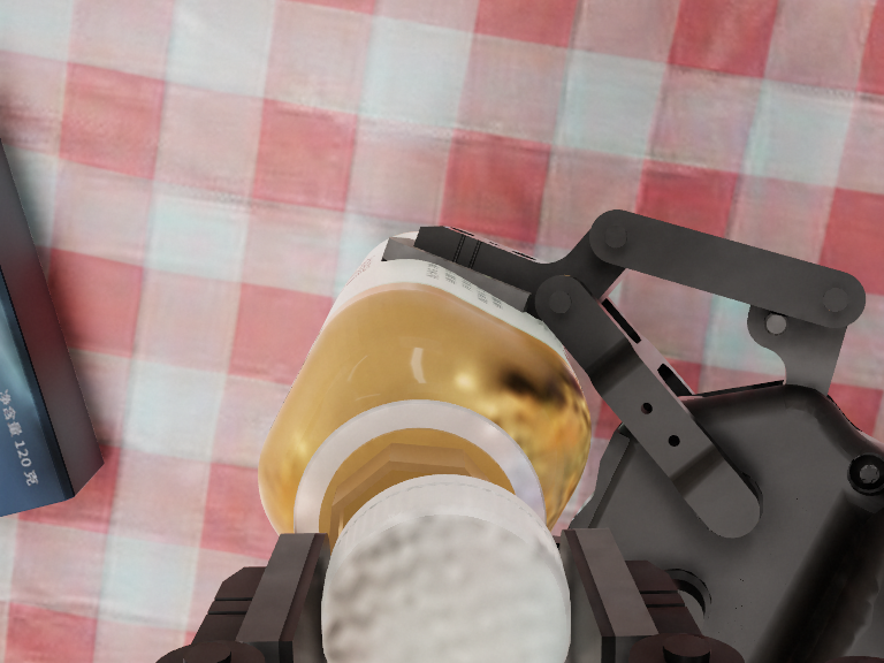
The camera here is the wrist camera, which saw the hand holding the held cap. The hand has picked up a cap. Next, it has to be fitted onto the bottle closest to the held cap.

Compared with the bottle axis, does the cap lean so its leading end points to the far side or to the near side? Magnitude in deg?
0°
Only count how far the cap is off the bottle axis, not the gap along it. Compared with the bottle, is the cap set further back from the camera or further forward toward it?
Further back
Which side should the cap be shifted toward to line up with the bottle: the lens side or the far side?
the lens side
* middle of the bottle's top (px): (418, 550)
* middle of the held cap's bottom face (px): (445, 587)
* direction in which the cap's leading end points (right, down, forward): [0.00, -0.19, 0.98]
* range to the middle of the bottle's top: 16.9 cm
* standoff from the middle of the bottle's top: 7 mm
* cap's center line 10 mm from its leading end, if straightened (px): (445, 617)
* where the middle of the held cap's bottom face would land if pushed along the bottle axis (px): (445, 567)
